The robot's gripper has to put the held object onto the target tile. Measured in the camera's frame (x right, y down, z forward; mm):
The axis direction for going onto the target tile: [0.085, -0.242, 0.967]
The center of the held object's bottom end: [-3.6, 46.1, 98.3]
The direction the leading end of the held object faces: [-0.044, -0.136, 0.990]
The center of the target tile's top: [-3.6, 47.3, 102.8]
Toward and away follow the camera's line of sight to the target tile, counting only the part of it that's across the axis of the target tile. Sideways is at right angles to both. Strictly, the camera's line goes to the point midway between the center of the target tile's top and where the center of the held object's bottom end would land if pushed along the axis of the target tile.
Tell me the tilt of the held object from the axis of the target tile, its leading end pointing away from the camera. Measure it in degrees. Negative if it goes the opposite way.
7
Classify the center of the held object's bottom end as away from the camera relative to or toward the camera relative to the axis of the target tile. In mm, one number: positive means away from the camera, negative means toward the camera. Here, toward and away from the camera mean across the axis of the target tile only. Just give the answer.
-2.3
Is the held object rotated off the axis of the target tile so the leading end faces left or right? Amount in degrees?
left, 6 degrees
